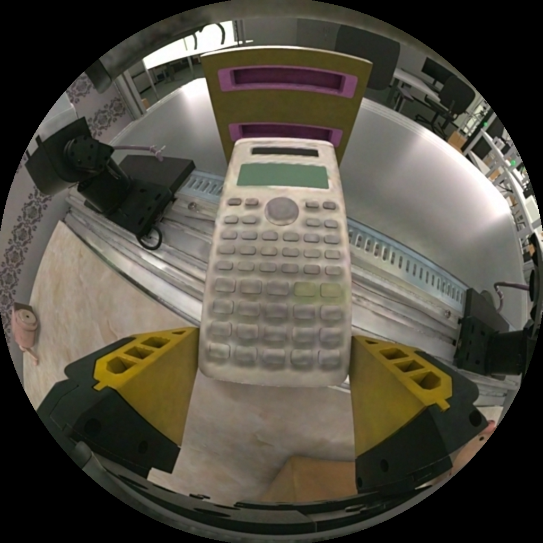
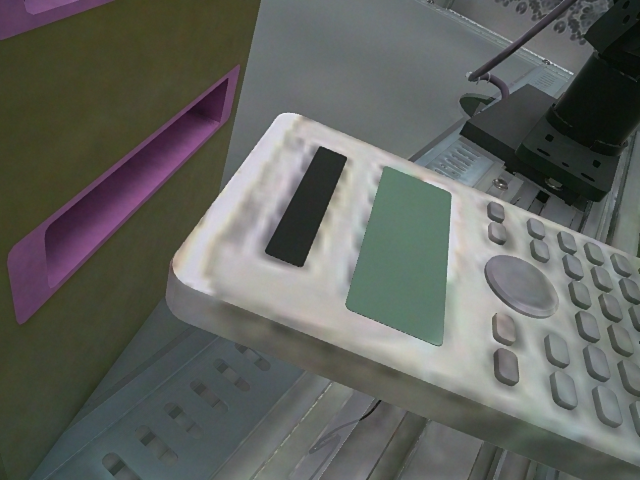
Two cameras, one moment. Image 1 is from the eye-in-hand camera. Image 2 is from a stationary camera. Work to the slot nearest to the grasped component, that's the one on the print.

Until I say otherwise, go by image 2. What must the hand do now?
It's lined up and straight, so push it straight in.
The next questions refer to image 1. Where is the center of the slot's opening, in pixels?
[285, 132]
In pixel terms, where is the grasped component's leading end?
[284, 142]
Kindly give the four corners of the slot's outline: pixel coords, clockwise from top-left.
[237, 124], [333, 130], [329, 144], [240, 139]
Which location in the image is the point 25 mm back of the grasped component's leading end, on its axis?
[283, 160]
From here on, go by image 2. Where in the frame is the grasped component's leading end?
[231, 186]
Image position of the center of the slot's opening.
[158, 160]
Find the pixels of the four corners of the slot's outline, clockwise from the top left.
[43, 229], [229, 76], [220, 123], [49, 291]
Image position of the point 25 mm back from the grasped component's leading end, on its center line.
[320, 223]
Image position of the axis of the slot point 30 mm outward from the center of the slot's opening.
[264, 205]
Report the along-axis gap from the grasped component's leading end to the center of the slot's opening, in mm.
20.5
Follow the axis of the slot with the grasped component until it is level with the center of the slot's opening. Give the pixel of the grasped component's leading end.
[158, 156]
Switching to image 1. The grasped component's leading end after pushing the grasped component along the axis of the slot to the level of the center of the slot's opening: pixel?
[285, 131]
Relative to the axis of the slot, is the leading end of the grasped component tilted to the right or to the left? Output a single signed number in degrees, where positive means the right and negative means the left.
-1
